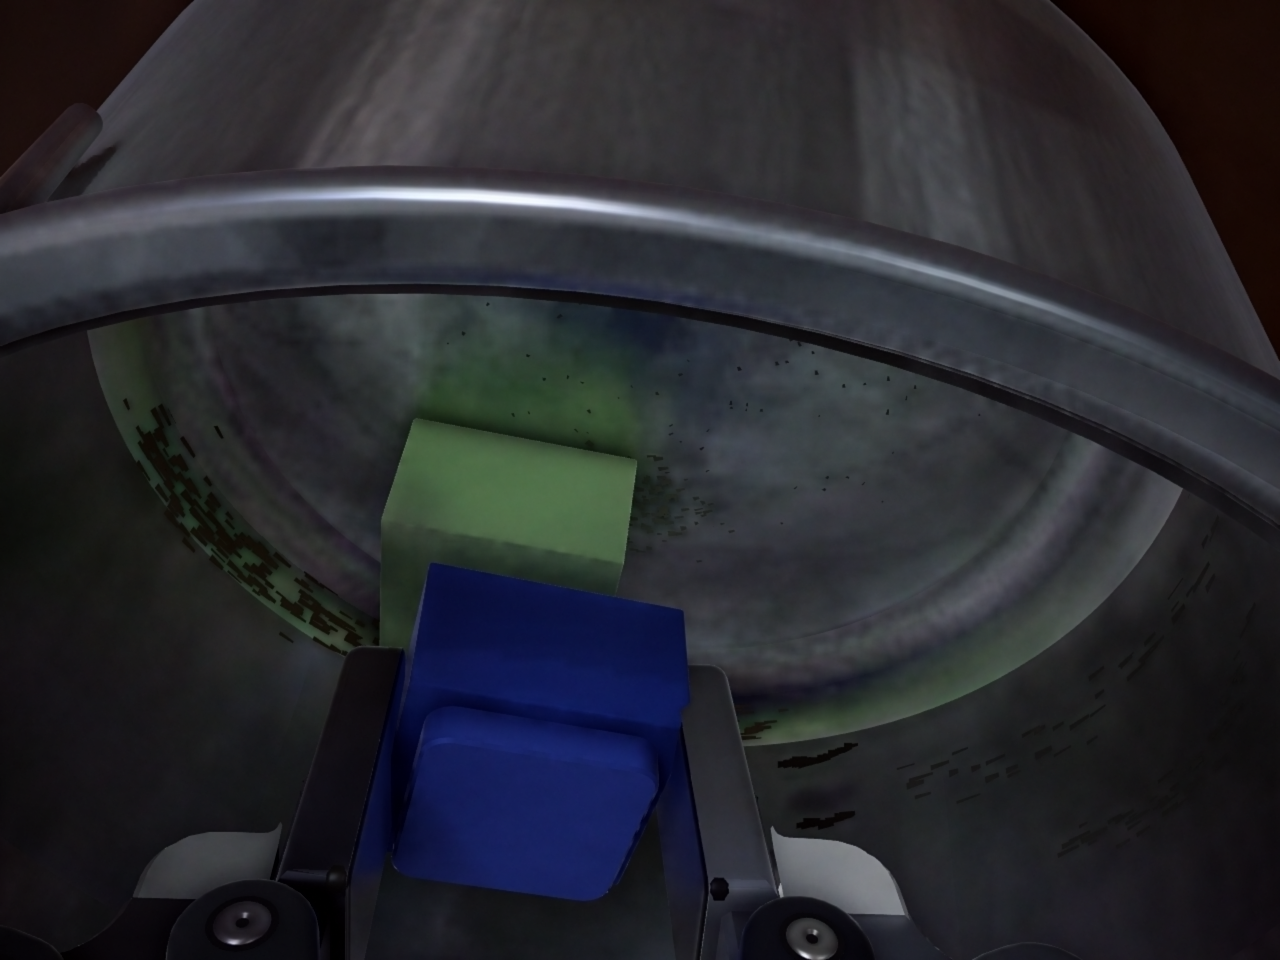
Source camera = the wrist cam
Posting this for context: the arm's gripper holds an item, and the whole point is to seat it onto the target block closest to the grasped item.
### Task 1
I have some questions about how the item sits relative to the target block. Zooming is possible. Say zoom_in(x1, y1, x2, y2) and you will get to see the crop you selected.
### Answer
zoom_in(240, 270, 930, 960)
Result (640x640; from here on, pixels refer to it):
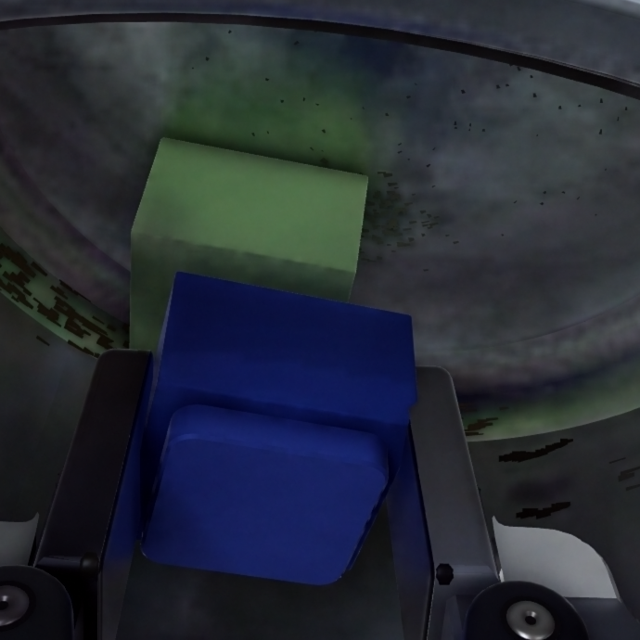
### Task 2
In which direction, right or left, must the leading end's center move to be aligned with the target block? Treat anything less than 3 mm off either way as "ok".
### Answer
left
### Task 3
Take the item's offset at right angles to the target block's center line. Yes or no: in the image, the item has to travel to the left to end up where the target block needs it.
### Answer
Yes
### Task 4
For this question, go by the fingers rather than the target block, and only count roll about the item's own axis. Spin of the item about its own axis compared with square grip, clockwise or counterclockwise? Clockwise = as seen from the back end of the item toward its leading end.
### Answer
clockwise
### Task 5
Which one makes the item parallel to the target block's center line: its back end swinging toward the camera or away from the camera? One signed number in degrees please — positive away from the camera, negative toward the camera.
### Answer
7.7
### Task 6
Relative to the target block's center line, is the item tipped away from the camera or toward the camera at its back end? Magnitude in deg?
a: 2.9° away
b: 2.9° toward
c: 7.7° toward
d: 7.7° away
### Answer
c
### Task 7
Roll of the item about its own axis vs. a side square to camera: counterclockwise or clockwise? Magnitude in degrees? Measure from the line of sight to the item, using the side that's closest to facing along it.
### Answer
clockwise, 10.2°
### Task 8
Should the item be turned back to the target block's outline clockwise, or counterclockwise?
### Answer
counterclockwise
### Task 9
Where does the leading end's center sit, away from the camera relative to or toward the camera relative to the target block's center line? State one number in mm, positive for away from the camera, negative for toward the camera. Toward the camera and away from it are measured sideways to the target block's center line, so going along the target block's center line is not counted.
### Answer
-5
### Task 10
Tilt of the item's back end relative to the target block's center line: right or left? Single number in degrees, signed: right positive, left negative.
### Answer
4.8
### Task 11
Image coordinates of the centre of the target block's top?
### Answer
(235, 319)
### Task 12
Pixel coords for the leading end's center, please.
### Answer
(269, 371)
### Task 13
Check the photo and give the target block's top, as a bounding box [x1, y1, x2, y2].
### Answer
[126, 229, 358, 397]
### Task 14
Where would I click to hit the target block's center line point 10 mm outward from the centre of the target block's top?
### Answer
(222, 375)
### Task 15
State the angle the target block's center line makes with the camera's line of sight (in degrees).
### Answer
53.3°
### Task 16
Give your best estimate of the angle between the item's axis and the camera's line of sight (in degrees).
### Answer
48.2°
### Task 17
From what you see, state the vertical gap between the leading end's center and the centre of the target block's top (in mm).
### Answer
11 mm
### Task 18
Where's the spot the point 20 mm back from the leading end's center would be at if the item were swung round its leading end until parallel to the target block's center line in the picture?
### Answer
(246, 502)
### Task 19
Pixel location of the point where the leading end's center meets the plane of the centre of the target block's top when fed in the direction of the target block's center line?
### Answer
(281, 309)
